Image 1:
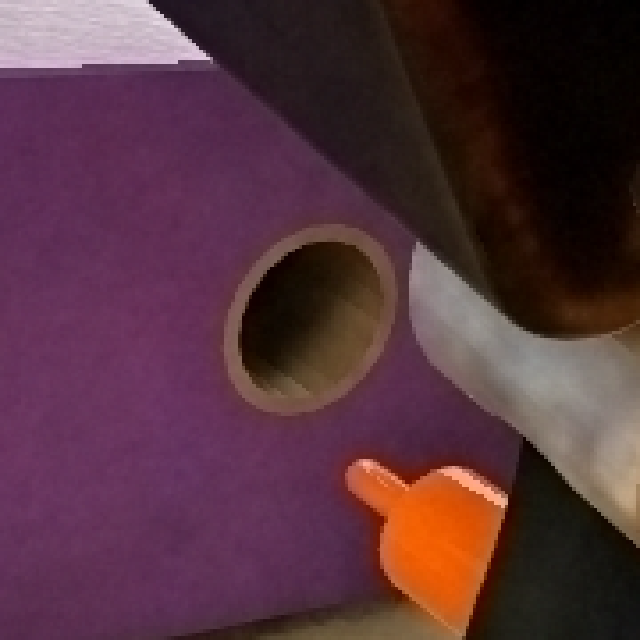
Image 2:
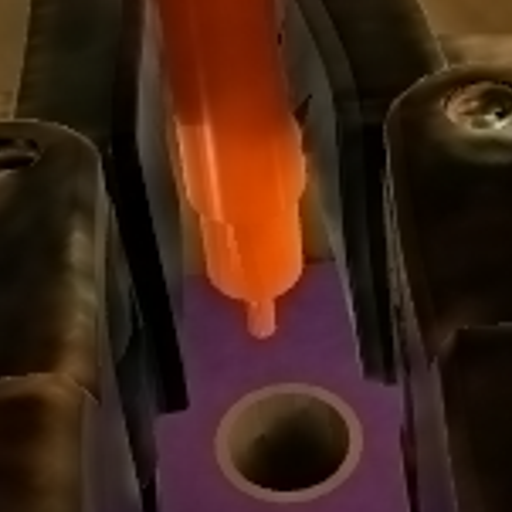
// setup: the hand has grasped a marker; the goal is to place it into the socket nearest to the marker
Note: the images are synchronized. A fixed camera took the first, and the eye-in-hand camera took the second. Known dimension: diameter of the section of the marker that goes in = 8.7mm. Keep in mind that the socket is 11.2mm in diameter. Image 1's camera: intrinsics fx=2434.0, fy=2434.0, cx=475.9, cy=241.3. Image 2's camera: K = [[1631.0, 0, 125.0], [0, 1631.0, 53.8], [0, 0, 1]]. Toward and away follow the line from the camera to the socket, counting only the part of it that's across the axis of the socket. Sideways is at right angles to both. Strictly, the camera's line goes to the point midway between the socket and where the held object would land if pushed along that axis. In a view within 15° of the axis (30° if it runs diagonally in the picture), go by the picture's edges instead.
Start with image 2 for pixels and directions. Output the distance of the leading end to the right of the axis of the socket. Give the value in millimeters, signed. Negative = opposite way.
-1
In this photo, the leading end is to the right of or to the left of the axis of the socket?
left
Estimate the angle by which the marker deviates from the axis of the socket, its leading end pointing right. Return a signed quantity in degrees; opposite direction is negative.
0
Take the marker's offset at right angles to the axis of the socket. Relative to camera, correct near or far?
Near
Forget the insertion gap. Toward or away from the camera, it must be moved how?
Toward the camera
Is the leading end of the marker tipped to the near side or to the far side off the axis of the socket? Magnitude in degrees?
far side, 1°
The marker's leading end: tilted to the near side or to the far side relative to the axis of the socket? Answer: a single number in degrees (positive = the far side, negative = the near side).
1
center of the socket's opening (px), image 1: (312, 320)
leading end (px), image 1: (354, 470)
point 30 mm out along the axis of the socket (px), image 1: (605, 514)
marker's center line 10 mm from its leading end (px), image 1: (444, 533)
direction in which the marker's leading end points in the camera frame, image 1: [-0.60, -0.33, 0.73]
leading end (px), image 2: (263, 333)
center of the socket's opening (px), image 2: (288, 440)
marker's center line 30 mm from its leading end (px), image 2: (228, 95)
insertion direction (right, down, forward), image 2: [0.15, 0.77, 0.62]
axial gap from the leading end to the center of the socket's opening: 5 mm
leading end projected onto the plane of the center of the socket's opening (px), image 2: (268, 368)
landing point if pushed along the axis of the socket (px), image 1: (311, 439)
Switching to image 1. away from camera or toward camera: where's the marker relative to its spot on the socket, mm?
away from camera, 6 mm
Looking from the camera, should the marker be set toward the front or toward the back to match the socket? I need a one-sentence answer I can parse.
It should be set toward the front.
